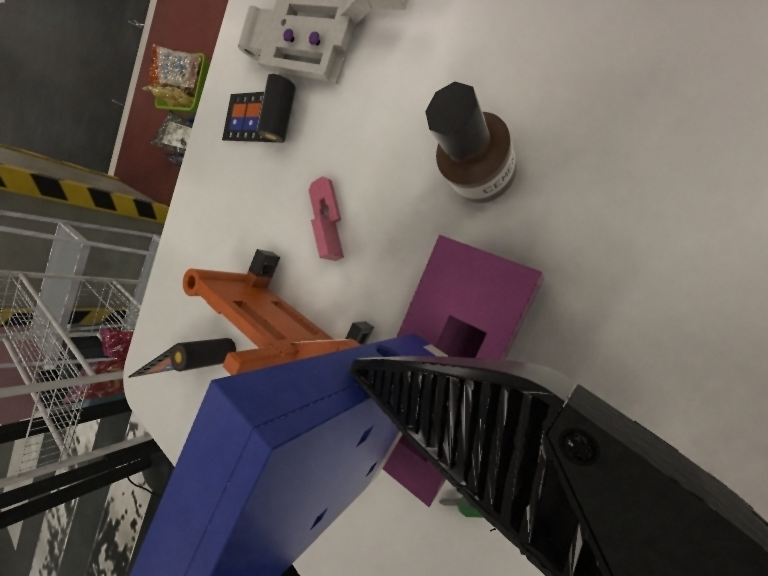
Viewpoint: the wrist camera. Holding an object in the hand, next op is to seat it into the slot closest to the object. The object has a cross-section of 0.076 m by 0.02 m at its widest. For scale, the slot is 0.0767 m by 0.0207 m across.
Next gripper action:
Roll the object 6° anticlockwise, as seen from its rear end. Shift the object 18 mm to the right and 8 mm toward the top of the picture. Then slide it straight in.

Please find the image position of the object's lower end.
(395, 406)

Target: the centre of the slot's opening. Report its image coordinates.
(437, 389)

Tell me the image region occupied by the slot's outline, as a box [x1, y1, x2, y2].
[394, 314, 487, 462]

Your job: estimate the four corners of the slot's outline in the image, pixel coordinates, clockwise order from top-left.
(449, 314), (487, 332), (426, 462), (394, 438)

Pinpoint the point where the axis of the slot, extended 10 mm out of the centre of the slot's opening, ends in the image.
(431, 394)

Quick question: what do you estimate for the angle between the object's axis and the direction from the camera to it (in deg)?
31°

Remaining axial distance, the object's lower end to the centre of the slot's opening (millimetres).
14 mm

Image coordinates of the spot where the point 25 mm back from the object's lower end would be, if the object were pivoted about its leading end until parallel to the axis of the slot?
(371, 422)

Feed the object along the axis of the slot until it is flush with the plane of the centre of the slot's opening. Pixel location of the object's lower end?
(406, 399)

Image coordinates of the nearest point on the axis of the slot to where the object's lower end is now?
(428, 395)
